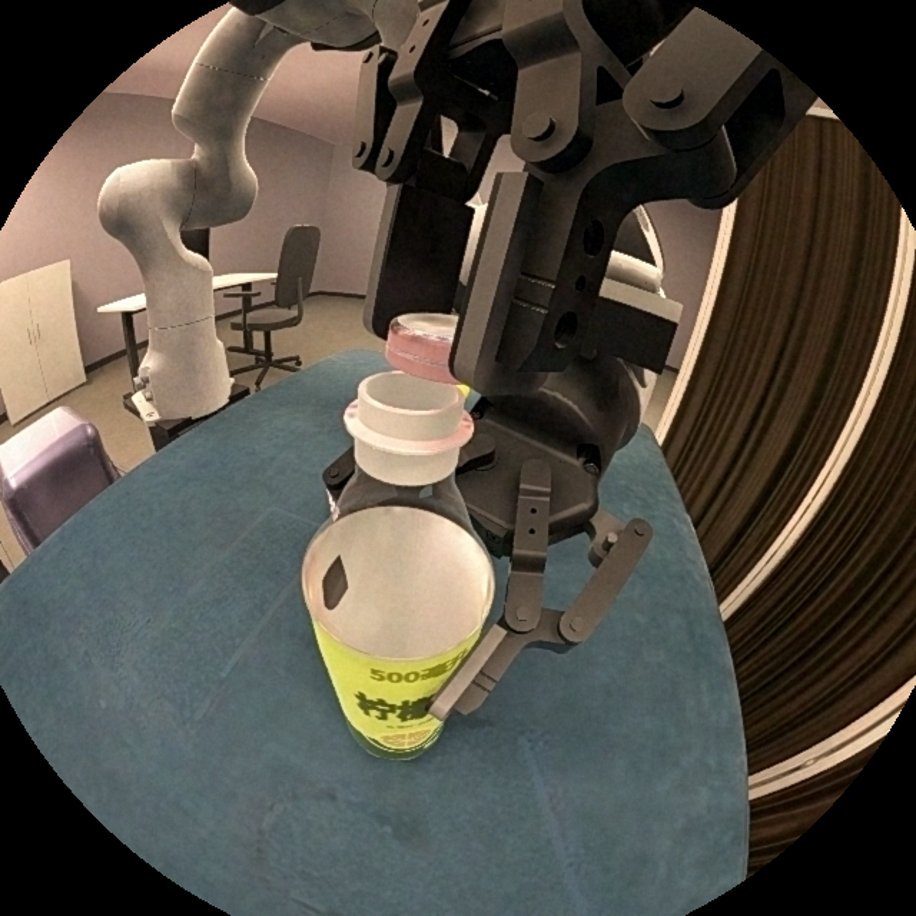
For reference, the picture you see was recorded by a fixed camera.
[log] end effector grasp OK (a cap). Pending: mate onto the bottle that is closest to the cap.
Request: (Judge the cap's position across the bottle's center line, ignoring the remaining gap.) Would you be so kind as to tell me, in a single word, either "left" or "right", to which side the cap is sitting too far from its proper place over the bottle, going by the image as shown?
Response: right
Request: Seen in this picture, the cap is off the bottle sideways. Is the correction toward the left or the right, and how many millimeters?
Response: Toward the left, 7.5 mm
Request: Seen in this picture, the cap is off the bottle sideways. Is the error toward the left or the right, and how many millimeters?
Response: Toward the right, 7.5 mm
